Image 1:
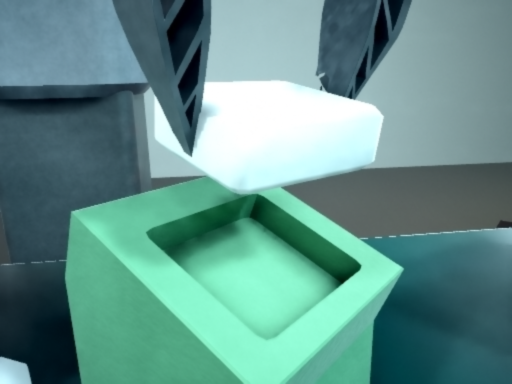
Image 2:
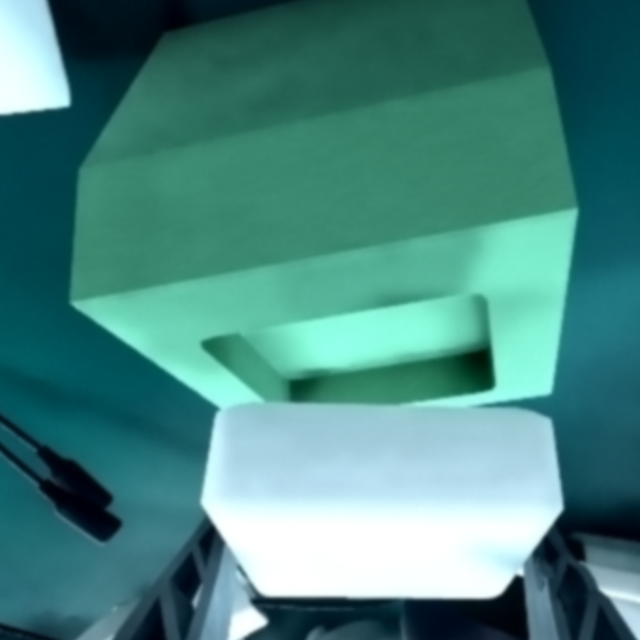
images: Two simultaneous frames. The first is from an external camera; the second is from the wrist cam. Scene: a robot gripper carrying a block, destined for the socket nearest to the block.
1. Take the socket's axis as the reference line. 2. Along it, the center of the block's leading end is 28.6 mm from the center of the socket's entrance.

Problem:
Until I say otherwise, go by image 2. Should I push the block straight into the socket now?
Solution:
Not yet. Tilt the block's back end 5° to the right and 12° away from the viewer, pivoting on its leading end. Turn it 14° anticlockwise, as seen from its back end. Shift the block 2.0 mm to the left and 15.2 mm away from the viewer. Then guide it straight in.
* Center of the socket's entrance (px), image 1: (260, 250)
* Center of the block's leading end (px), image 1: (262, 156)
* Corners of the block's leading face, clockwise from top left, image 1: (155, 144), (277, 130), (371, 169), (237, 198)
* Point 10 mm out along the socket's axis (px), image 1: (269, 227)
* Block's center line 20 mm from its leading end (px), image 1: (268, 98)
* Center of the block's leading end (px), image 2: (384, 466)
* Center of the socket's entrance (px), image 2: (367, 369)
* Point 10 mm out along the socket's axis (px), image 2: (370, 407)
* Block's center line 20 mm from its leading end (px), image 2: (382, 560)
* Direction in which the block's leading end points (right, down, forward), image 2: [-0.01, -0.88, 0.47]
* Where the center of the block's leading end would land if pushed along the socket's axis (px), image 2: (373, 340)
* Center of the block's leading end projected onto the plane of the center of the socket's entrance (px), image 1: (240, 223)
